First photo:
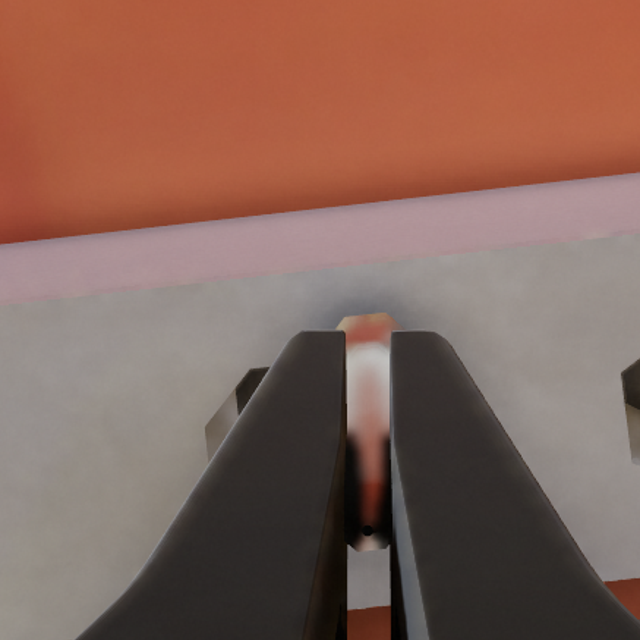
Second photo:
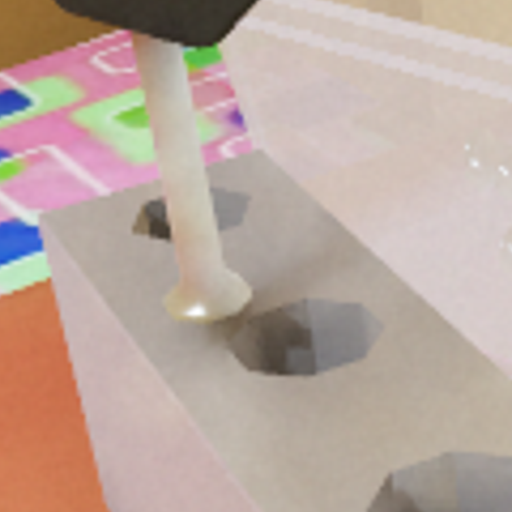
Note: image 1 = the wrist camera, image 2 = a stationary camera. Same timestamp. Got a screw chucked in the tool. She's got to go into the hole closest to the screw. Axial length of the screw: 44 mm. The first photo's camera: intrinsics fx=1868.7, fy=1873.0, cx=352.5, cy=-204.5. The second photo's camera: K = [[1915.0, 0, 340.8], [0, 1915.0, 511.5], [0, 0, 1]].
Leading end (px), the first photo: [370, 362]
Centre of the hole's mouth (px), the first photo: [295, 454]
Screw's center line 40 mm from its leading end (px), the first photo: [367, 509]
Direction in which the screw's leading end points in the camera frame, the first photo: [0.01, 0.10, 0.99]
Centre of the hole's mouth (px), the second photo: [306, 336]
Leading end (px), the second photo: [210, 309]
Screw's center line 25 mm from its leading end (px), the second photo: [157, 46]
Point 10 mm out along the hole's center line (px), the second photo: [289, 236]
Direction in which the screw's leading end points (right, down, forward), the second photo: [0.14, 0.82, 0.56]
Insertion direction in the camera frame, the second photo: [0.13, 0.82, 0.56]
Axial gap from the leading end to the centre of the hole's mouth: 2 mm
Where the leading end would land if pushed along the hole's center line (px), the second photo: [213, 329]
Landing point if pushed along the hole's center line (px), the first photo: [370, 357]
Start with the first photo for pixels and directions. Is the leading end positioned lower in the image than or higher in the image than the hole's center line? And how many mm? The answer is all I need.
Higher, 7 mm
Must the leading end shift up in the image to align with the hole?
No
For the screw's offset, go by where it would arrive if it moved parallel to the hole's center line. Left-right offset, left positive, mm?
-6 mm
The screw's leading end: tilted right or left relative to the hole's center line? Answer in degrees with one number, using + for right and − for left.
-0.4
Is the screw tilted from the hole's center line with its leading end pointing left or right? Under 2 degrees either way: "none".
none
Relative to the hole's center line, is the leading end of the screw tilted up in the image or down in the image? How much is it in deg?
Down, 0.4 degrees
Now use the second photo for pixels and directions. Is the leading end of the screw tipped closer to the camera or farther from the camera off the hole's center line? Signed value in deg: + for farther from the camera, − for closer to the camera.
-0.4
